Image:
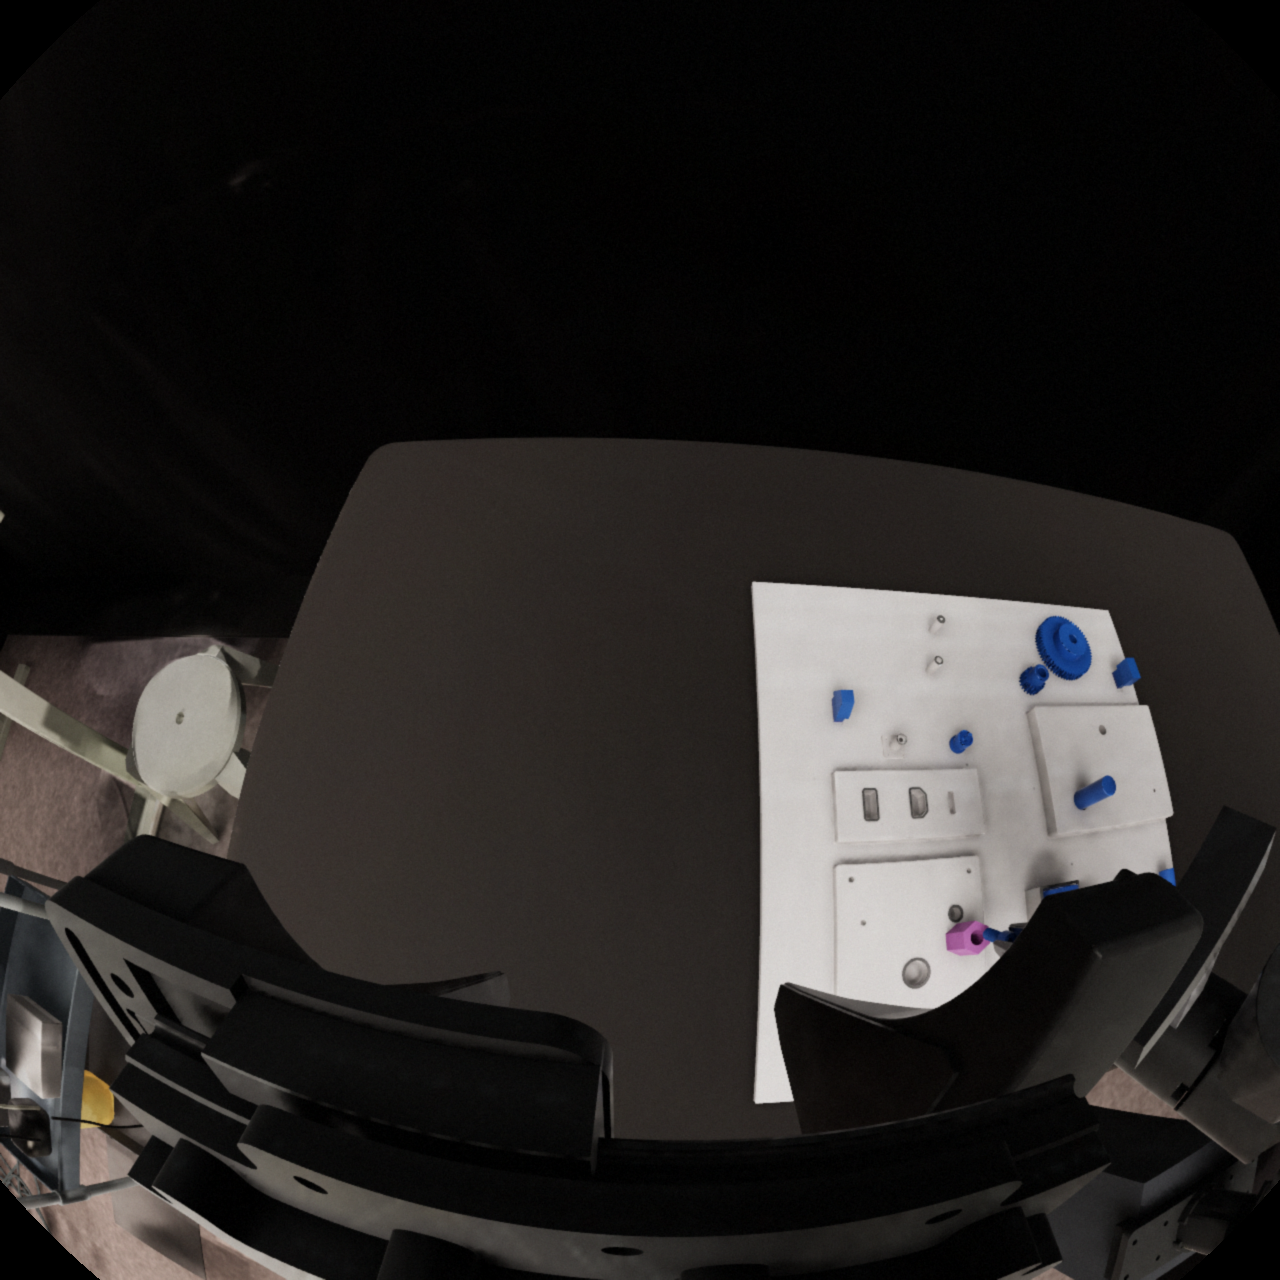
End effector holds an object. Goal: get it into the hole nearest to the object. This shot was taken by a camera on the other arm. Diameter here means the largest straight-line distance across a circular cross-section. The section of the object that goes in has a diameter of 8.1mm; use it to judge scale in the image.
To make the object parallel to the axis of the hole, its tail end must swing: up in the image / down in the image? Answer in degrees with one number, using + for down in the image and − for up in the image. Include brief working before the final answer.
Leading end at [987, 933]
20 mm back along its center line: [1004, 940]
If it were straight, that would be at [1004, 931]
The difference has a component of 8.8 px down in the image
At about 1.59 px/mm, that's 8.8 / 1.59 = 5.5 mm
Its tail end leans asin(5.5 / 20) = 16° that way, so its leading end points up in the image
=> -16
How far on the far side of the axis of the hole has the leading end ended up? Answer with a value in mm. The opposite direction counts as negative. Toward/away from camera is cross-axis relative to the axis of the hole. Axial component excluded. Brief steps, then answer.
Leading end at [987, 933], hole at [977, 937]
Gap along the axis ≈ 2.7 mm
Pushed straight in, it lands at [985, 933]
Its miss has a component of 8.2 px away from the camera
Scale that way ≈ 1.28 px/mm
Offset = 8.2 / 1.28 = 6.4 mm
=> 6.4
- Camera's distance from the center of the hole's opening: 40.2 cm
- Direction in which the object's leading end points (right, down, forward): [0.02, 0.24, 0.97]
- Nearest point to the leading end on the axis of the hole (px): [979, 937]
